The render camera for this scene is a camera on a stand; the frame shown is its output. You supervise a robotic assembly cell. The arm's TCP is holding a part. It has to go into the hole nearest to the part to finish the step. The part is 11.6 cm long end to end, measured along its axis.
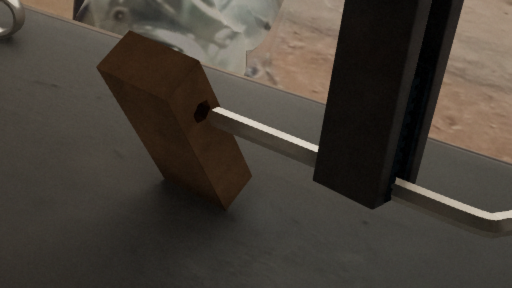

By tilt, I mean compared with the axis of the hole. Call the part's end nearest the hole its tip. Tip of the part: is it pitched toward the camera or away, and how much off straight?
Away, 5°
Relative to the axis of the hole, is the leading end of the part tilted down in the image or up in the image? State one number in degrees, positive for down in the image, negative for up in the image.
+2
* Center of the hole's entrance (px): (202, 111)
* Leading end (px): (215, 116)
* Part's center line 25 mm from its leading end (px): (268, 138)
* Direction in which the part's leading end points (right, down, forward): [-0.76, -0.32, 0.57]
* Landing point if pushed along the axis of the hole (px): (203, 110)
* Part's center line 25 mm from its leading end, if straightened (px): (269, 142)
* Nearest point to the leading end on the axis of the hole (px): (214, 117)
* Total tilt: 5°
